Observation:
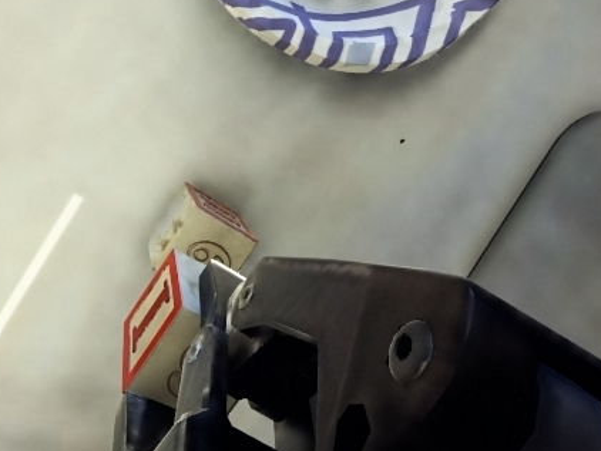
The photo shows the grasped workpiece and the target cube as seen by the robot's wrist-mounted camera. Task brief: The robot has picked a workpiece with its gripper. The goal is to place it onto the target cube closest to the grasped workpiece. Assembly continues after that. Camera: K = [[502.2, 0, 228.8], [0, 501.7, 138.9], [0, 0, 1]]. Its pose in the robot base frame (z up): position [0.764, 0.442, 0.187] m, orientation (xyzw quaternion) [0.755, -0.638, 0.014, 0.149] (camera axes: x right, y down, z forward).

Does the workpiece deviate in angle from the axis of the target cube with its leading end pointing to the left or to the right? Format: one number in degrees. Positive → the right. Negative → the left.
+2

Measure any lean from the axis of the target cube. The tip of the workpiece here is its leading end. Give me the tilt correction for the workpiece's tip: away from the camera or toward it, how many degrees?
Away from the camera, 4°

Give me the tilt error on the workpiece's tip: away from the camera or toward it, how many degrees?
Toward the camera, 4°

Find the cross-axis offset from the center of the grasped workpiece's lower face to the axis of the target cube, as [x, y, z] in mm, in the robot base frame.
[2.4, -11.2, 0.0]

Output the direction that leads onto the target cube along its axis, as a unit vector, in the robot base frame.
[0.00, 0.00, -1.00]

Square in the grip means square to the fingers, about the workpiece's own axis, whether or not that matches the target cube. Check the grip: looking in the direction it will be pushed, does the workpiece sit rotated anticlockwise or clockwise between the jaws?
It sits rotated clockwise between the jaws.

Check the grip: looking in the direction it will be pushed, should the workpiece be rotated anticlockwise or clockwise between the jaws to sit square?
It should be rotated anticlockwise between the jaws.

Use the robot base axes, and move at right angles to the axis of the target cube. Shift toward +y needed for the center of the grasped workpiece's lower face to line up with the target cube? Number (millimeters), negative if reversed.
-11.2

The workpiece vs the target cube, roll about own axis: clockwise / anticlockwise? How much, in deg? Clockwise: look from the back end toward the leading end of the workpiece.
2° anticlockwise

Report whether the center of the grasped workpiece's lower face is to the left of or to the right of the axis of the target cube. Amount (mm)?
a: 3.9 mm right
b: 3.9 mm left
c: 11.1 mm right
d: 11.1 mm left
d

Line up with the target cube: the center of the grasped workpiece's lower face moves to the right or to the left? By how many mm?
11.1 mm right

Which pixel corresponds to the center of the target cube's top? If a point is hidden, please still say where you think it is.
(206, 256)

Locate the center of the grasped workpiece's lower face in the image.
(188, 304)

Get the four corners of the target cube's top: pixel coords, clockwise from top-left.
(196, 204), (260, 242), (216, 304), (151, 269)

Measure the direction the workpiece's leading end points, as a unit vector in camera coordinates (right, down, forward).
[-0.19, -0.28, 0.94]

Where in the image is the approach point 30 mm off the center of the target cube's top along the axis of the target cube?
(222, 295)

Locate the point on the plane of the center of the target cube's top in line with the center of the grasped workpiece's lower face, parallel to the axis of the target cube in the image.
(177, 259)
